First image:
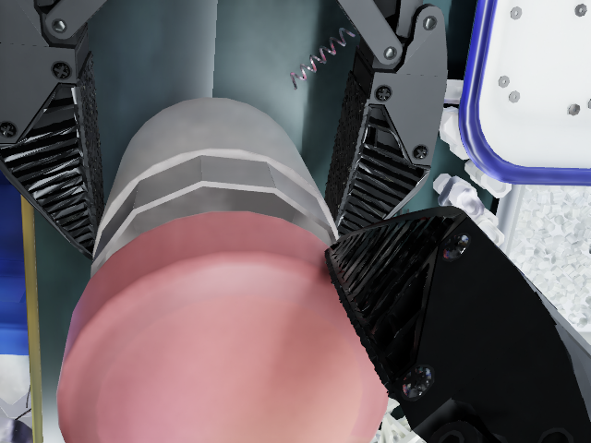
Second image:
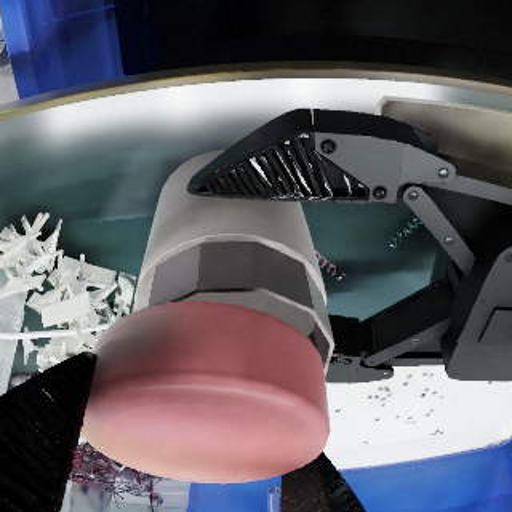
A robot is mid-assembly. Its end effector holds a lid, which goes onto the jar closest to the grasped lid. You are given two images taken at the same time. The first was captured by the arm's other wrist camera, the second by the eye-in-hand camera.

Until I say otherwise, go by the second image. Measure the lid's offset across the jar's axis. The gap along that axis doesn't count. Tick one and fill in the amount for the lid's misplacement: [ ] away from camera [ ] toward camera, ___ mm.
Away from camera, 1 mm
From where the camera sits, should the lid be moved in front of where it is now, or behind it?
in front
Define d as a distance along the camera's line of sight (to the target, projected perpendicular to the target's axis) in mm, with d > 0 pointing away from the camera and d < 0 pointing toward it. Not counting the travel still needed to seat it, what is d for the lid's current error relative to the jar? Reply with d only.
1
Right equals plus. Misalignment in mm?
-8 mm
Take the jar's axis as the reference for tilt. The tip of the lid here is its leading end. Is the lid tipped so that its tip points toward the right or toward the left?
Its tip points toward the right.
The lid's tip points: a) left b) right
b
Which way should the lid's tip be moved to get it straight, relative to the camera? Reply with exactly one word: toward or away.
away
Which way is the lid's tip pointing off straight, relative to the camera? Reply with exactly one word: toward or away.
toward
